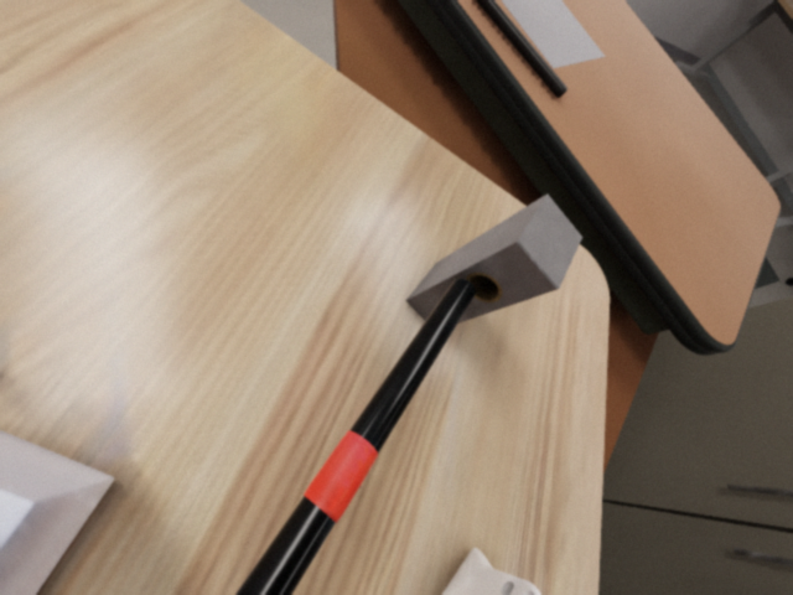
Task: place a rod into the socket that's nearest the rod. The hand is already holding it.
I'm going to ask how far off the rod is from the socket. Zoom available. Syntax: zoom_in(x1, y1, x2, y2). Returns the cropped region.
zoom_in(400, 220, 530, 350)
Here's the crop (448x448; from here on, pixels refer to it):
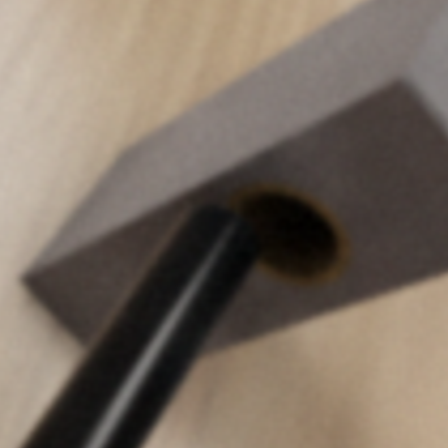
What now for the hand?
Tilt the rod's rear end 3 deg away from the viewer, pivoting on its leading end. Move the rod 7 mm to the right. Then push it straight in.
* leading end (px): (221, 234)
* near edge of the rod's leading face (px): (238, 207)
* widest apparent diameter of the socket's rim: 112 px
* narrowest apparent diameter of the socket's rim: 74 px
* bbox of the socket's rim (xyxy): [234, 192, 338, 277]
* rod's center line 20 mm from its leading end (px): (154, 336)
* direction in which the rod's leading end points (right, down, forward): [0.52, -0.63, 0.58]
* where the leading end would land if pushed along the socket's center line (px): (239, 207)
